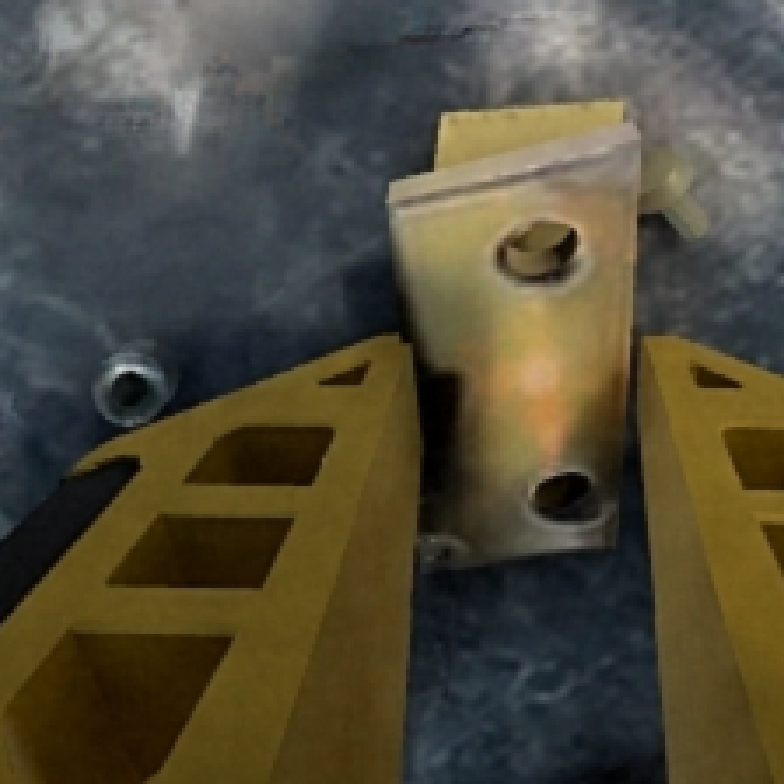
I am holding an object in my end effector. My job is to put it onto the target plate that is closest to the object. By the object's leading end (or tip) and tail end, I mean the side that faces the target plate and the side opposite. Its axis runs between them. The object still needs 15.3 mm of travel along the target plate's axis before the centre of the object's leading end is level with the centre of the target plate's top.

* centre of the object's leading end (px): [512, 368]
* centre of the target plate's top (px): [504, 326]
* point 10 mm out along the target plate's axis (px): [509, 354]
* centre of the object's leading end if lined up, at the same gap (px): [513, 371]
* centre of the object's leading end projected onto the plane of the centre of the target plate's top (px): [503, 323]

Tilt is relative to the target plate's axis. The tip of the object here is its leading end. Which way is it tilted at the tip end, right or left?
right

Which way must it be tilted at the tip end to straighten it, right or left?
left

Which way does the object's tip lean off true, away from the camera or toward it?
Toward

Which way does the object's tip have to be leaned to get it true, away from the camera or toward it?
Away
